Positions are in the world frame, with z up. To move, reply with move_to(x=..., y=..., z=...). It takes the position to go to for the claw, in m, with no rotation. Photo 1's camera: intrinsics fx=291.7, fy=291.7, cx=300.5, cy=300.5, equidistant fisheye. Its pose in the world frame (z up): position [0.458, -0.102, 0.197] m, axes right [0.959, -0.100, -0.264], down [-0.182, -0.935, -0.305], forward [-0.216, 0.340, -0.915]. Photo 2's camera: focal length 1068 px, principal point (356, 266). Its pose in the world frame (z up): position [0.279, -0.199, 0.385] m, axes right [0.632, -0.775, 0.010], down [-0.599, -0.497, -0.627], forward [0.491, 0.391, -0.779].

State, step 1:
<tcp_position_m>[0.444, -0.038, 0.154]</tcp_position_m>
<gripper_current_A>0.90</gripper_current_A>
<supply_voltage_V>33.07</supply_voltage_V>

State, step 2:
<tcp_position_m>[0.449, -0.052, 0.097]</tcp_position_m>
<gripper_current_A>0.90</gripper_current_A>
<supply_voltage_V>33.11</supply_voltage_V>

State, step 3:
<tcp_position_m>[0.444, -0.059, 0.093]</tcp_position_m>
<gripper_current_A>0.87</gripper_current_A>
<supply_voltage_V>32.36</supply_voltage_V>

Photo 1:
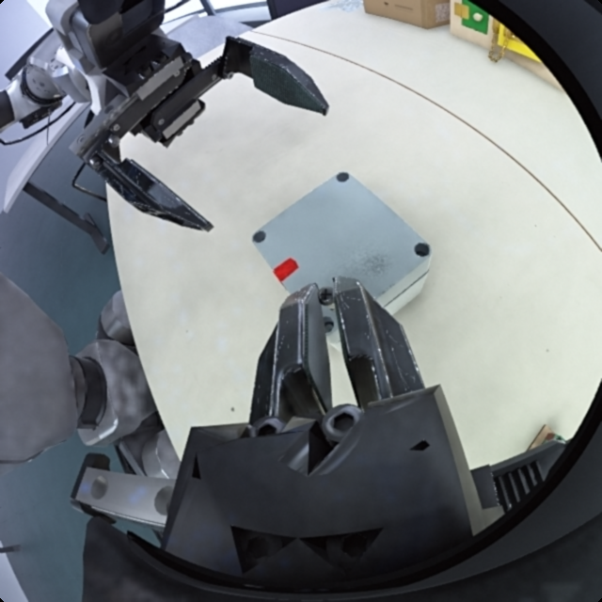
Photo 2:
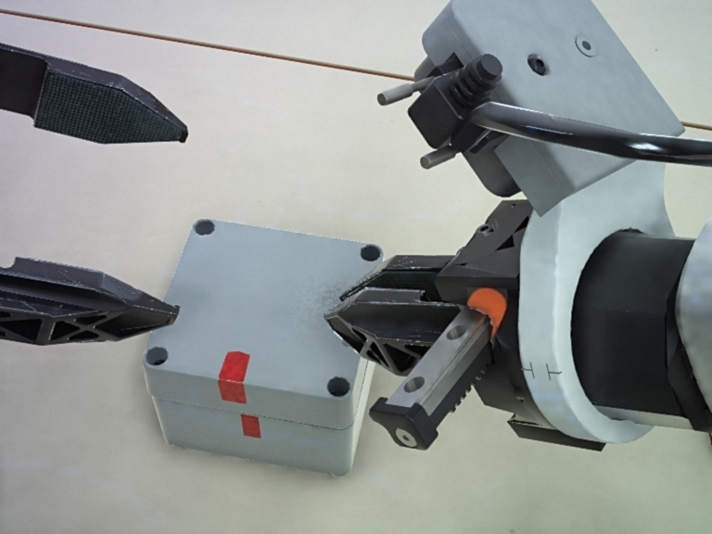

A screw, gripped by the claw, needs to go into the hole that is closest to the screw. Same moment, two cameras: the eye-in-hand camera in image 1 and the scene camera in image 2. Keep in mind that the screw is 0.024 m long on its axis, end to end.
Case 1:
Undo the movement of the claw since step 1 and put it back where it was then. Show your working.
Now at [0.444, -0.059, 0.093]
Move by [0.000, 0.021, 0.061]
x: 0.444 + 0.000 = 0.444
y: -0.059 + 0.021 = -0.038
z: 0.093 + 0.061 = 0.154
So: move_to(x=0.444, y=-0.038, z=0.154)

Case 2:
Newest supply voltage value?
32.36 V

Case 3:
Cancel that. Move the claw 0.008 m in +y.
move_to(x=0.444, y=-0.051, z=0.093)

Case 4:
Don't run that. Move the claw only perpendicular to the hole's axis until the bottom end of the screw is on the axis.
move_to(x=0.436, y=-0.061, z=0.093)
